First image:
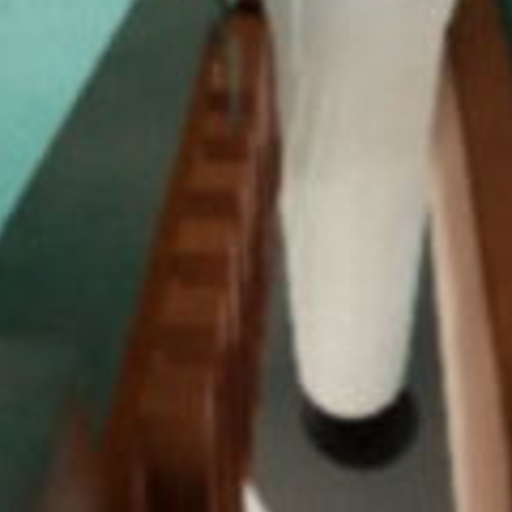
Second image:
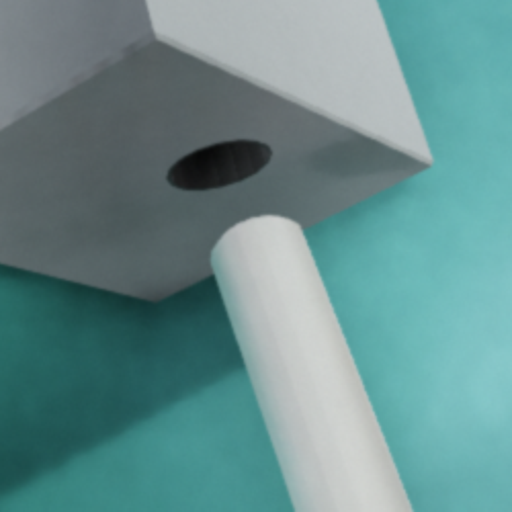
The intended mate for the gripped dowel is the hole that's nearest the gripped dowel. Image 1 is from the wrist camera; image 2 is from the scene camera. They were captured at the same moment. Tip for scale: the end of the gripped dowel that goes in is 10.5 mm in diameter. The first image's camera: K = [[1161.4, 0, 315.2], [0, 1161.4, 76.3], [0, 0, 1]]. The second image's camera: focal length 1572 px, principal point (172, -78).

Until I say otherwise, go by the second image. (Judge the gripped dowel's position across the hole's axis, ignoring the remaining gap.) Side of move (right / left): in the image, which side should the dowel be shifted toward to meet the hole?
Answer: Left
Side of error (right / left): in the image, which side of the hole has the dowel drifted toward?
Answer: Right
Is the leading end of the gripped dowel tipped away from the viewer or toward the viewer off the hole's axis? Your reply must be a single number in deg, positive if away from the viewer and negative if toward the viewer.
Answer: +11.1
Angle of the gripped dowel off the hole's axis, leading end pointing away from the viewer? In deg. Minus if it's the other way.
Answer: +11.1
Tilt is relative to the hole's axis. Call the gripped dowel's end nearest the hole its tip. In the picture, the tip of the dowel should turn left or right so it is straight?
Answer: right
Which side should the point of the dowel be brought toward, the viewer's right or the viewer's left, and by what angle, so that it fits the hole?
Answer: The viewer's right, 4.1°
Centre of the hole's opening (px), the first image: (360, 415)
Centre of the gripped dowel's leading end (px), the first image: (351, 367)
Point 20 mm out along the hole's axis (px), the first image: (375, 310)
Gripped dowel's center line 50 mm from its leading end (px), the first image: (356, 104)
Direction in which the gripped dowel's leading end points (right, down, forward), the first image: [0.02, 0.54, 0.84]
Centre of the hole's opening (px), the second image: (219, 165)
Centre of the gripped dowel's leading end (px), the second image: (253, 239)
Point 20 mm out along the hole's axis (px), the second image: (265, 335)
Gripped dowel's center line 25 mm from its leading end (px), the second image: (329, 446)
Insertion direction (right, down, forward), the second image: [-0.23, -0.81, 0.54]
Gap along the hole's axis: 9.4 mm
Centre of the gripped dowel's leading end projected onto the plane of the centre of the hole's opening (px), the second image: (232, 163)
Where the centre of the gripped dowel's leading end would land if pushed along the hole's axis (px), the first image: (346, 413)
